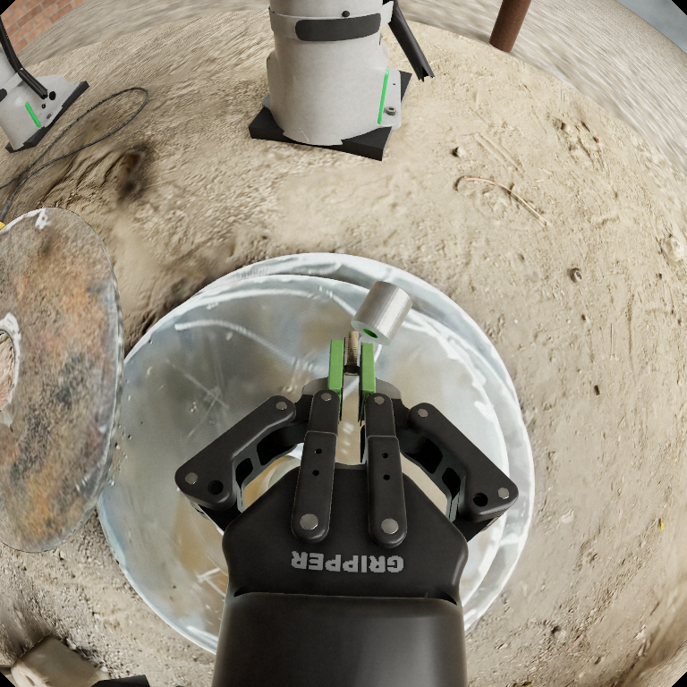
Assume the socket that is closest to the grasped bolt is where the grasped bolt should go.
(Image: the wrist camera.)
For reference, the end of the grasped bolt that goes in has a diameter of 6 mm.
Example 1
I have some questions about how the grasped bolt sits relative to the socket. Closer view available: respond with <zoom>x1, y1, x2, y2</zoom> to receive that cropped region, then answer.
<zoom>300, 310, 400, 410</zoom>
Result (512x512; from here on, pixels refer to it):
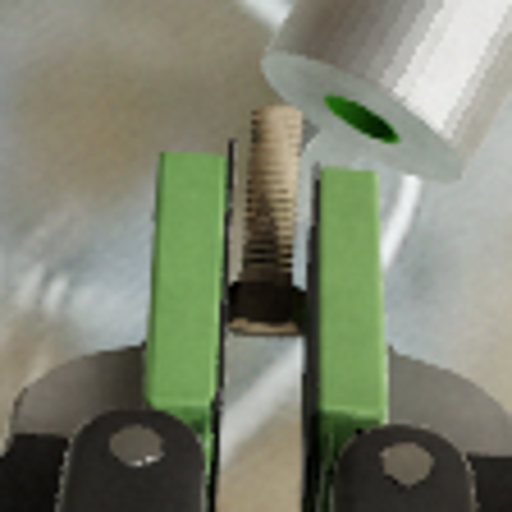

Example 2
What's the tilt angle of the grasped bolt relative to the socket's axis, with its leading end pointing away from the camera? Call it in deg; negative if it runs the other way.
3

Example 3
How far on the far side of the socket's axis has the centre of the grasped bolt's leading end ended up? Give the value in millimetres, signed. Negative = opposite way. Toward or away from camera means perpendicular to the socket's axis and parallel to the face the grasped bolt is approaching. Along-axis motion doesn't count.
4

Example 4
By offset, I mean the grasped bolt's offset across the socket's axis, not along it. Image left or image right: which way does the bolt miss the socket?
Image left

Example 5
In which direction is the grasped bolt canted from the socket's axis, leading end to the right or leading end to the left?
Left

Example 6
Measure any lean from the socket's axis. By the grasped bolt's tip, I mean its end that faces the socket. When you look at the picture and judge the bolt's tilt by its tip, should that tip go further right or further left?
The tip should go further right.

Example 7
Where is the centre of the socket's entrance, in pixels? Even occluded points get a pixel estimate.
[361, 119]

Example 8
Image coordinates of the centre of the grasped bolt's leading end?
[278, 110]

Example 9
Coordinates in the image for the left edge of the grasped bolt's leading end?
[252, 107]

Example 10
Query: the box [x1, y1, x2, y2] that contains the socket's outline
[328, 97, 395, 141]

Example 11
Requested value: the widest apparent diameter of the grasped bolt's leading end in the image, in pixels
53 px

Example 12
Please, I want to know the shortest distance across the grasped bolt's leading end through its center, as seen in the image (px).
15 px

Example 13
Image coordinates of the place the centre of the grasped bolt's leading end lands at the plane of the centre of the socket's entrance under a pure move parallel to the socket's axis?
[291, 89]

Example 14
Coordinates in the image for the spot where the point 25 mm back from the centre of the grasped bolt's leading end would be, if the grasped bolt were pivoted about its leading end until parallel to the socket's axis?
[165, 301]
